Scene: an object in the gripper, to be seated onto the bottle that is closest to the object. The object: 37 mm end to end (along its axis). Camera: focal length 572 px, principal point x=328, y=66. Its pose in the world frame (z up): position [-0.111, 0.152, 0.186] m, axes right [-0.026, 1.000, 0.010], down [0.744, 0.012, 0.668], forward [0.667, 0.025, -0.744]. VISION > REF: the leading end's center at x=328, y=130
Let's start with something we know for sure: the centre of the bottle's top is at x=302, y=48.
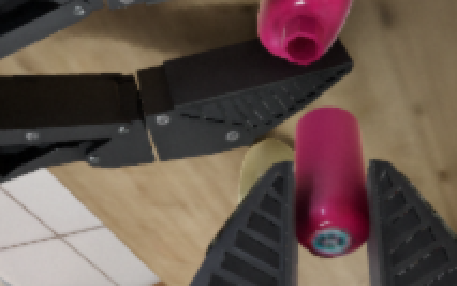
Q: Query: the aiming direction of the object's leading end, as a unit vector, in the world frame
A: [0.11, -0.02, -0.99]

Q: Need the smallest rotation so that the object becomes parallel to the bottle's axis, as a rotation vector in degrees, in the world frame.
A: [1, 6, 0]

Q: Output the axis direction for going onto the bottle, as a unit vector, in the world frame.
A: [0.00, 0.00, -1.00]

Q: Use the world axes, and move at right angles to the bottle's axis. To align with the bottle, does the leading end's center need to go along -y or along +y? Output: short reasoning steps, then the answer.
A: Move right ≈ -7.8 mm, along [0.00, 1.00, 0.00]
Move farther from the camera ≈ -1.2 mm, along [1.00, 0.00, 0.00]
y: -7.8 × 1.0 + -1.2 × 0.0 = -7.8 mm
Answer: -y

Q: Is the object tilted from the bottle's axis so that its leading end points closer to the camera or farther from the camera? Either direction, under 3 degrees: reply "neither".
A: Farther

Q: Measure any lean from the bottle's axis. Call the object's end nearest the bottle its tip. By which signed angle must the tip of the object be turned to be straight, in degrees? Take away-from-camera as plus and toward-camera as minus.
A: -6°

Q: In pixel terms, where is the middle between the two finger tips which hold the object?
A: x=331, y=187

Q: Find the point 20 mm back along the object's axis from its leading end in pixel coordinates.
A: x=330, y=185

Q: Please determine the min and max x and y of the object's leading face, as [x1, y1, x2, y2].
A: [295, 105, 360, 154]

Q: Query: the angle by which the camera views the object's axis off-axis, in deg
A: 42

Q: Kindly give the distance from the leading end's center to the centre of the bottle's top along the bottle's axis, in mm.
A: 33.0

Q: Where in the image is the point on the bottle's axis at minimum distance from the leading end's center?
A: x=299, y=127

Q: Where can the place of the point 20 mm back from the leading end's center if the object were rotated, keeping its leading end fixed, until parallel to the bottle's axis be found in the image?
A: x=328, y=191

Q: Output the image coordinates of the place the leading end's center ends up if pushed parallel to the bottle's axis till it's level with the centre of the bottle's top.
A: x=326, y=52
